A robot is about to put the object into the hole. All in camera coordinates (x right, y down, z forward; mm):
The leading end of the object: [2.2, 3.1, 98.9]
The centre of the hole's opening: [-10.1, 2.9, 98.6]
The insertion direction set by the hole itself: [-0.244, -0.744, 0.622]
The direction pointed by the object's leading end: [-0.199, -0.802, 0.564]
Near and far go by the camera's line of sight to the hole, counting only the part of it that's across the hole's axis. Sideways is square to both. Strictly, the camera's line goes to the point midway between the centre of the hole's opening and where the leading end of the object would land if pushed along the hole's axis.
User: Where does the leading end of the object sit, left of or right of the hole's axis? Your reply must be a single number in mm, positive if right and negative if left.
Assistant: 11.8
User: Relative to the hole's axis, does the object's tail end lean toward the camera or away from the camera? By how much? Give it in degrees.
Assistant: away, 4°
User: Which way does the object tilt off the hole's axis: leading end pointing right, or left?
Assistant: right
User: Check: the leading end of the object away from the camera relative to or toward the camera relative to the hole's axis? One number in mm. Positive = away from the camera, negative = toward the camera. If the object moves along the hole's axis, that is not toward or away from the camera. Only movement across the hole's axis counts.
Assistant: 2.0
